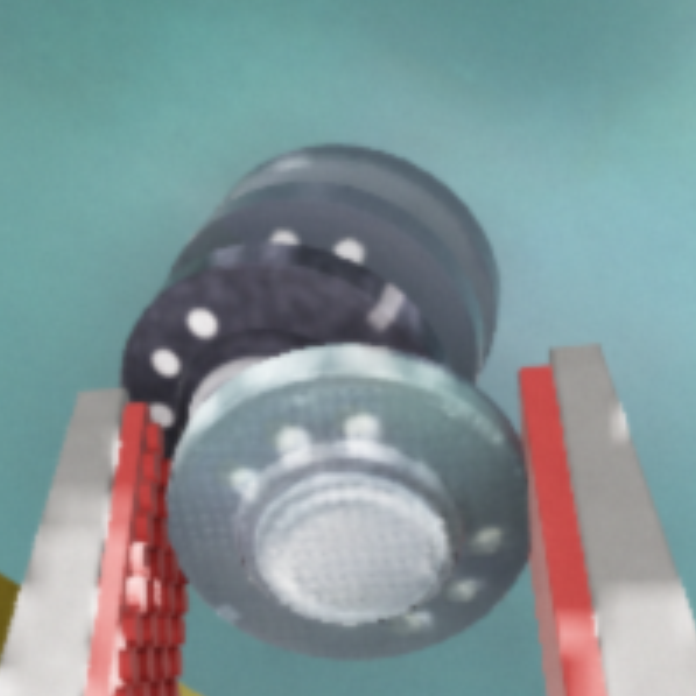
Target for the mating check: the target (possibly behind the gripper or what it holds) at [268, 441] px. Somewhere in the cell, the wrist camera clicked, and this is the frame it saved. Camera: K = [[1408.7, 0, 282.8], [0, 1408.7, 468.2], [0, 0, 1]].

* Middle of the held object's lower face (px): [349, 496]
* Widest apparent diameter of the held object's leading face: 361 px
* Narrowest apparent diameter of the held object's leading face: 285 px
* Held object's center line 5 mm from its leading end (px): [348, 527]
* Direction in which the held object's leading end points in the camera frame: [0.06, -0.59, 0.80]
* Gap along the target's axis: 0.39 cm
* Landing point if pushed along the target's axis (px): [358, 473]
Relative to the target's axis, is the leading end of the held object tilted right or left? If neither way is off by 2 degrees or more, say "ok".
Left
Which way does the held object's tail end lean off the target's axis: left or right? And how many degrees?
Right, 11 degrees
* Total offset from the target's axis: 0.98 cm
